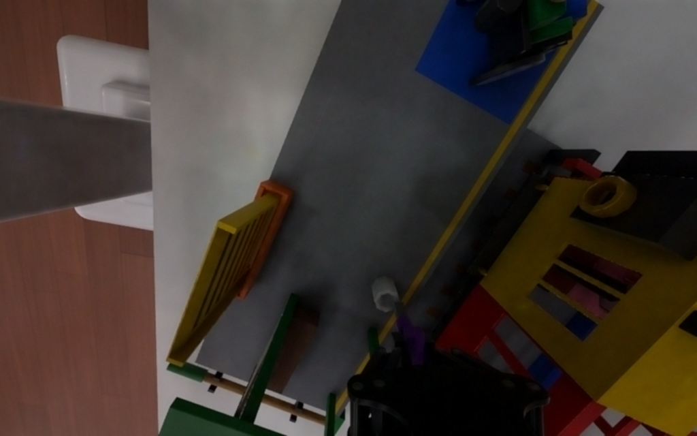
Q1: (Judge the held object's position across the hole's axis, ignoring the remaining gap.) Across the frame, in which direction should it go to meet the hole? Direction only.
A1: left
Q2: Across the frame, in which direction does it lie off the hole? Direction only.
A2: right
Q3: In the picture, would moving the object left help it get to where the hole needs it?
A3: Yes
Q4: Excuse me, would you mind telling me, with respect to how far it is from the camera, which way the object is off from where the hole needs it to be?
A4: Too far from the camera
